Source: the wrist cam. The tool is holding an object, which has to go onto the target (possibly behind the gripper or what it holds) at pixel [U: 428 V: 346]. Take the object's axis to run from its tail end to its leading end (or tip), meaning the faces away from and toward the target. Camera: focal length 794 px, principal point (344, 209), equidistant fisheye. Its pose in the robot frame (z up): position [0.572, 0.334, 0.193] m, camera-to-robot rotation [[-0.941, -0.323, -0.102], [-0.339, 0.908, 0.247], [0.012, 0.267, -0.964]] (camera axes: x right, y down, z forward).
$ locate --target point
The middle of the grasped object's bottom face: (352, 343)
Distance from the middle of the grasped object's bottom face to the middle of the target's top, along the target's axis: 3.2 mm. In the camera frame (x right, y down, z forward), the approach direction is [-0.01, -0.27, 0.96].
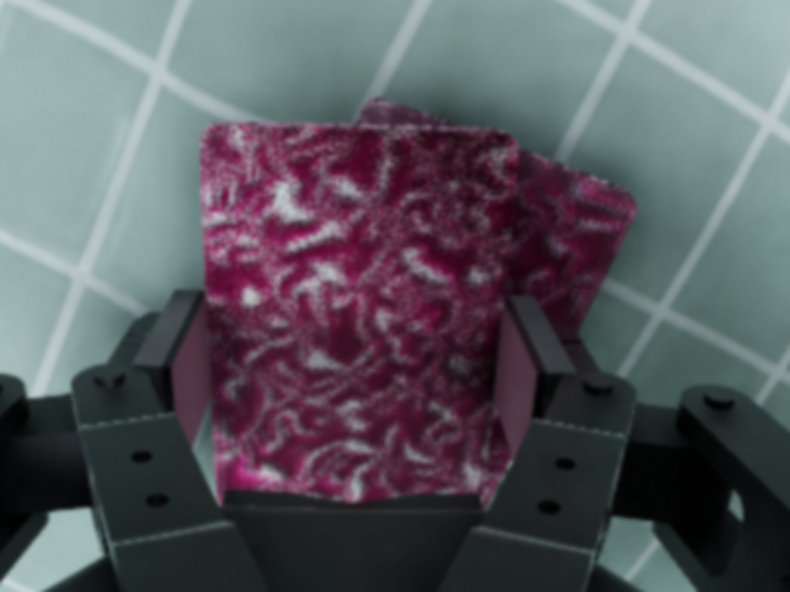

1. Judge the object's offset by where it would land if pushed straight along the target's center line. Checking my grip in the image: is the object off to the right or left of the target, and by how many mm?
Left, 15.0 mm
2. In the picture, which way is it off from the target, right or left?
left
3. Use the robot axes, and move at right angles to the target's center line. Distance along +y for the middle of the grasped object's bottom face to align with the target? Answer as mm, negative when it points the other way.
-2.9
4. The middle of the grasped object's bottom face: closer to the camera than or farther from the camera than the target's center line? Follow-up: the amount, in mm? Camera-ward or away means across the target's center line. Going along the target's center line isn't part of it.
Closer, 5.0 mm
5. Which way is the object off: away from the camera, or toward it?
toward
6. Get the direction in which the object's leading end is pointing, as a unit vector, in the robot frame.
[-0.02, -0.01, -1.00]
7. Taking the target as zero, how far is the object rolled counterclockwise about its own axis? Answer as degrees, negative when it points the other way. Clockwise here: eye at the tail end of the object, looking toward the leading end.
+19
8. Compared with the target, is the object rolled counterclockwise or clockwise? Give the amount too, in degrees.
Counterclockwise, 19°
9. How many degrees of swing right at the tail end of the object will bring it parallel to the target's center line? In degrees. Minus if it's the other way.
+1
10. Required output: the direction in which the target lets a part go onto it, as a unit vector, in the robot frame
[0.00, 0.00, -1.00]
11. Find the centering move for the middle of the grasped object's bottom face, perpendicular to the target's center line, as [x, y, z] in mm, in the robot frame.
[-15.5, -2.9, 0.0]
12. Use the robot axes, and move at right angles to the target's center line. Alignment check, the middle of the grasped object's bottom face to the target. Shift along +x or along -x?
-x
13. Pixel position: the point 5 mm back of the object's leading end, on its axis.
(352, 354)
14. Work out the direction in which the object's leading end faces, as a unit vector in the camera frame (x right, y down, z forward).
[0.01, -0.27, 0.96]
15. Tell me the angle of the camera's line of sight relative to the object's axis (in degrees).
25°
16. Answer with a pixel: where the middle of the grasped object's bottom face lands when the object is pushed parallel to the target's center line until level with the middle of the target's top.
(352, 336)
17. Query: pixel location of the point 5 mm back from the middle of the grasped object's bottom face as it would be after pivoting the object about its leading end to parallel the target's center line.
(353, 353)
